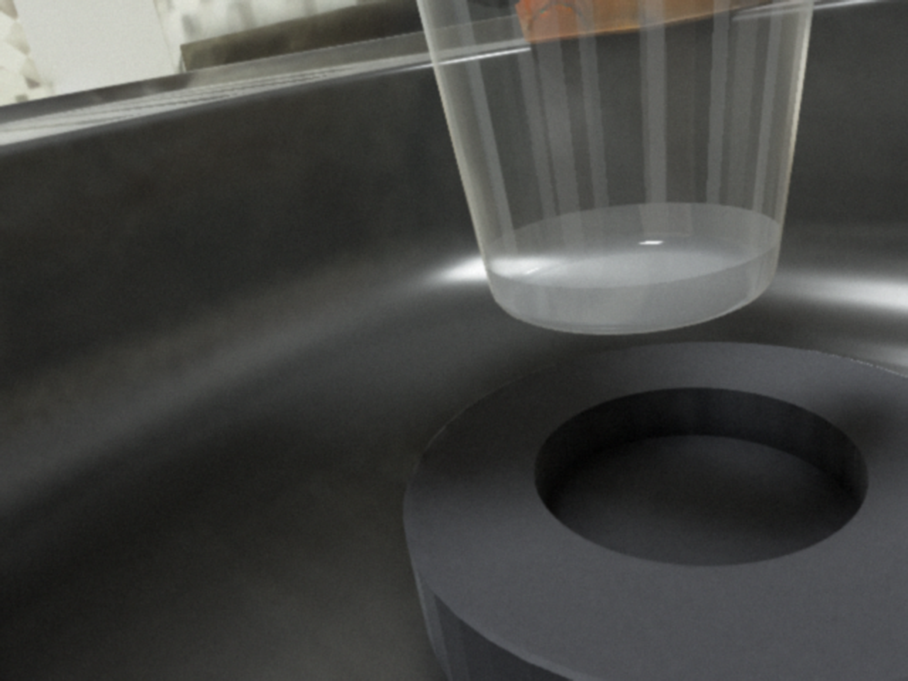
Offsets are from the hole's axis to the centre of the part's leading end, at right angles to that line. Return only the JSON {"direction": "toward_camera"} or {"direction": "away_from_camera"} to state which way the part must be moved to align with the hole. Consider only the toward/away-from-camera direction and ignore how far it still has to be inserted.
{"direction": "toward_camera"}

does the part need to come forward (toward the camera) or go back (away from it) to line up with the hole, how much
forward, 26.9 mm

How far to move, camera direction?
26.9 mm toward the camera.

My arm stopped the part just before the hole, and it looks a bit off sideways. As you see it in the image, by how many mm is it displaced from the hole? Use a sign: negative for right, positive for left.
+10.8 mm
